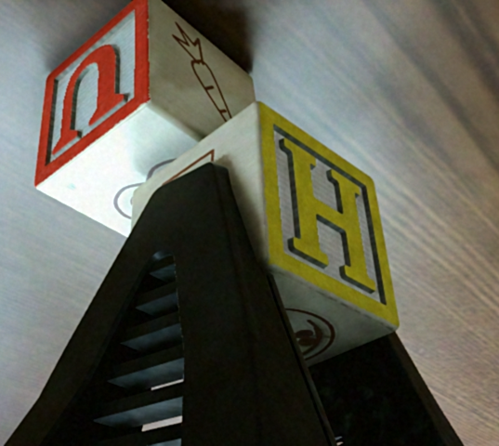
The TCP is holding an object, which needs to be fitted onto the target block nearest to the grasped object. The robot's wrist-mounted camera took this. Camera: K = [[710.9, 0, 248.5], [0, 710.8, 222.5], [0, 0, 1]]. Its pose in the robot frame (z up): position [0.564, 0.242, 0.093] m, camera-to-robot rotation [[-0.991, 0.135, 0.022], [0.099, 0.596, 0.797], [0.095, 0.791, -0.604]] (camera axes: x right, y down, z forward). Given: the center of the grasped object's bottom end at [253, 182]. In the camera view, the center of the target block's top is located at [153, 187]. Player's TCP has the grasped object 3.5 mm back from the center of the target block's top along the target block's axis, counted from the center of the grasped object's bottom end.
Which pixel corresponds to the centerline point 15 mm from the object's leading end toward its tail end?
[257, 256]

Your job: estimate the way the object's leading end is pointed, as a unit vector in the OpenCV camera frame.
[-0.04, -0.82, 0.57]

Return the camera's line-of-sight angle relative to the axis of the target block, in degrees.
50 deg

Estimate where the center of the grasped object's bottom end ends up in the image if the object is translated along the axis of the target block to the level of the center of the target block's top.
[251, 167]

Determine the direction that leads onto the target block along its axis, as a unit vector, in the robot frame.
[0.00, 0.00, -1.00]

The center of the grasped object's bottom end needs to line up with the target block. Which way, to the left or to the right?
left

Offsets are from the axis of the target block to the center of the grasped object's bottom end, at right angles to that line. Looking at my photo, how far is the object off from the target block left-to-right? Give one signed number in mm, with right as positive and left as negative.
+17.6 mm

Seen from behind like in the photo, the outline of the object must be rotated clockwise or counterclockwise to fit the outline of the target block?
clockwise

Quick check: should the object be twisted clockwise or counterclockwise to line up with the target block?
clockwise

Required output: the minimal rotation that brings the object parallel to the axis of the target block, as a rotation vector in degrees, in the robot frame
[2, -3, 0]

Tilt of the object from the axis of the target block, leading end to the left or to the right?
right

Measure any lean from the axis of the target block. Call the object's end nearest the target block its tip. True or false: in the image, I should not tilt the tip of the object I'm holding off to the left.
False

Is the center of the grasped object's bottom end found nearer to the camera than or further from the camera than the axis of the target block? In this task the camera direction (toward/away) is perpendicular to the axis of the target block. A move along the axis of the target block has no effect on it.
nearer

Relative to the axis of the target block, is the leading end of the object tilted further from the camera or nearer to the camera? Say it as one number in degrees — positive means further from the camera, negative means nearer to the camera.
-3

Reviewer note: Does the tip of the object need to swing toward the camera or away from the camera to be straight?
The tip needs to swing 3° away from the camera.

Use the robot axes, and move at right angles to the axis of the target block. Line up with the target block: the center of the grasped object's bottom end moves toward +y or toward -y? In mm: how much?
+y, 1.8 mm

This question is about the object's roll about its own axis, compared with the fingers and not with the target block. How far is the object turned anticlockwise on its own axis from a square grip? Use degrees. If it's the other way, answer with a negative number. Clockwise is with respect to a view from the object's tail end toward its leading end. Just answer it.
5
